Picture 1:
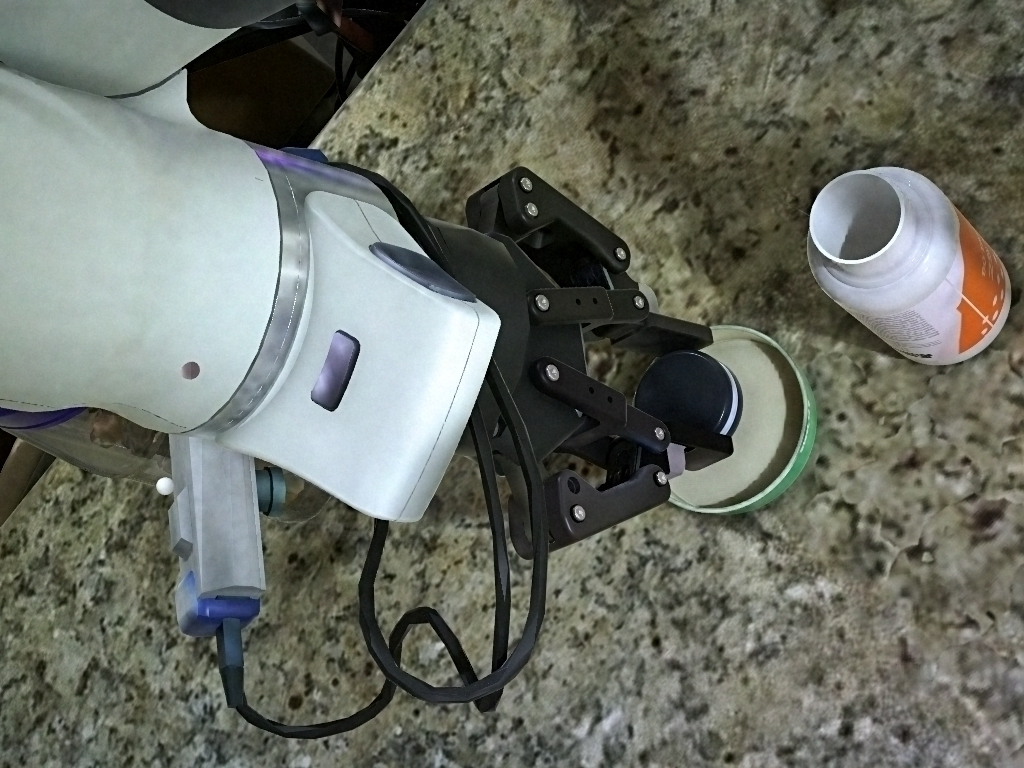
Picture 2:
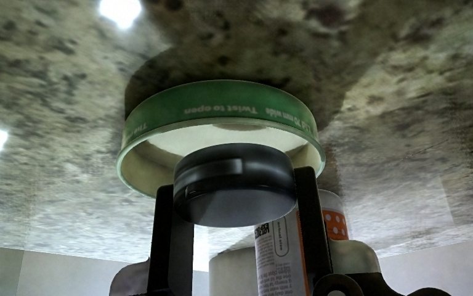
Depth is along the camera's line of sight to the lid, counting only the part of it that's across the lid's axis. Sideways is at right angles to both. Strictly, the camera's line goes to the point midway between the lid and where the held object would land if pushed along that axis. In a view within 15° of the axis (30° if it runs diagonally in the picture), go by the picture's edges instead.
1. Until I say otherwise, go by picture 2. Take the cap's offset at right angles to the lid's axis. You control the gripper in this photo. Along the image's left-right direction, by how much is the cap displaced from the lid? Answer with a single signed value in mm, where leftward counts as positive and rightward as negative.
-4.0 mm

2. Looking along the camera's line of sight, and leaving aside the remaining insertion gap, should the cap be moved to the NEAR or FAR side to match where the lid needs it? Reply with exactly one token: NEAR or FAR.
FAR
